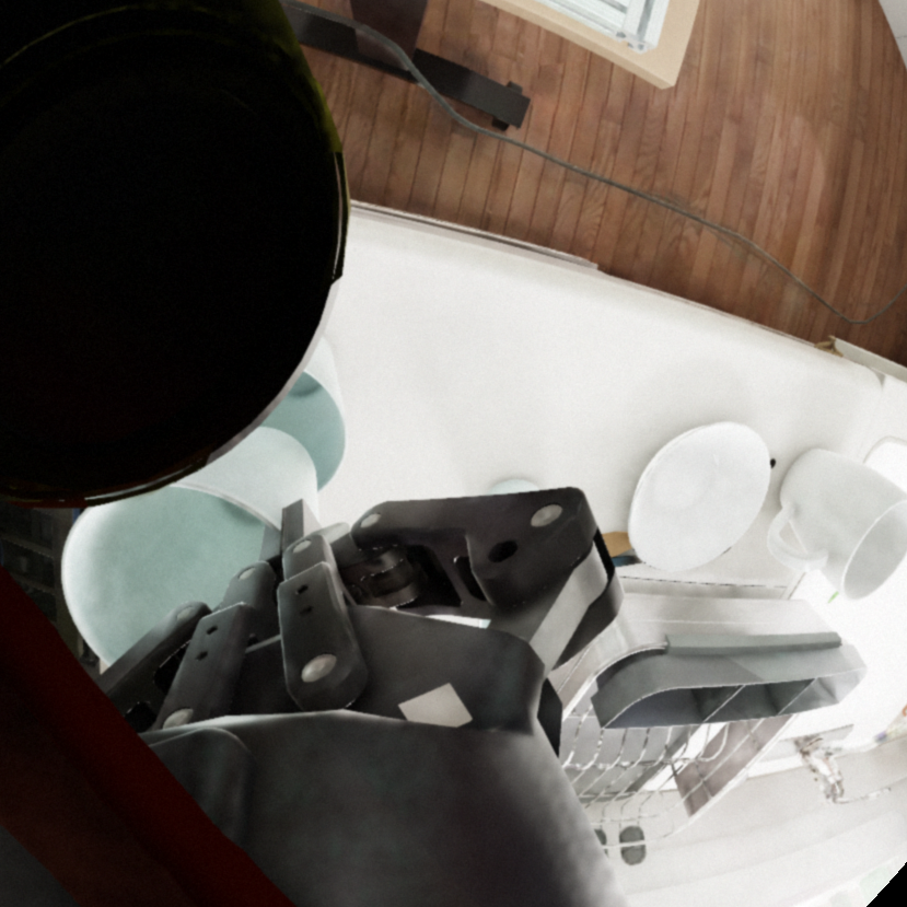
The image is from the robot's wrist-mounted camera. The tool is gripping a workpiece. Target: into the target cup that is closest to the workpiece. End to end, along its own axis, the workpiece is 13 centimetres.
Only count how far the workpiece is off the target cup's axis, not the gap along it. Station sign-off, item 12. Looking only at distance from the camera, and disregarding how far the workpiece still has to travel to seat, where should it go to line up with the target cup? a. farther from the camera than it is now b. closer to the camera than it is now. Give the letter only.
b
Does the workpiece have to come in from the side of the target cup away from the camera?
Yes
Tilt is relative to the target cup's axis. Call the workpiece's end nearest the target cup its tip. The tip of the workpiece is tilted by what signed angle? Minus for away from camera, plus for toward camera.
-9.1°
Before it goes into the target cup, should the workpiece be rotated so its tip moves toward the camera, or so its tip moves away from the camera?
It should be rotated so its tip moves toward the camera.
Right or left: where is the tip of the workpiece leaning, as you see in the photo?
right
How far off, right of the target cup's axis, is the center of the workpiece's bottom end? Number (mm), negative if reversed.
8.4
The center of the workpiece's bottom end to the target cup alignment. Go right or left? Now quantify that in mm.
8.4 mm left
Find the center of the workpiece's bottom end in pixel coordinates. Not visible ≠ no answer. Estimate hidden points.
(263, 477)
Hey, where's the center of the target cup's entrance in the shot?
(262, 436)
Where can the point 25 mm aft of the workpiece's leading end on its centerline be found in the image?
(253, 494)
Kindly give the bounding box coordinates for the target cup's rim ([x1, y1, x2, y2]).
[183, 358, 343, 504]
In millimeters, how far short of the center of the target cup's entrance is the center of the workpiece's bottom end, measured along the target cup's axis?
8.0 mm
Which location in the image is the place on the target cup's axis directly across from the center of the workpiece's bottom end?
(259, 442)
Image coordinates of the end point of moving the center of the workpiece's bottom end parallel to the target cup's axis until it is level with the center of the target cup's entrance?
(266, 469)
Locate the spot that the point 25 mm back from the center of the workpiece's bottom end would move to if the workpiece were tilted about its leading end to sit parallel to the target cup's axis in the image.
(254, 502)
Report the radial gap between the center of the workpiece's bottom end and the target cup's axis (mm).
20.1
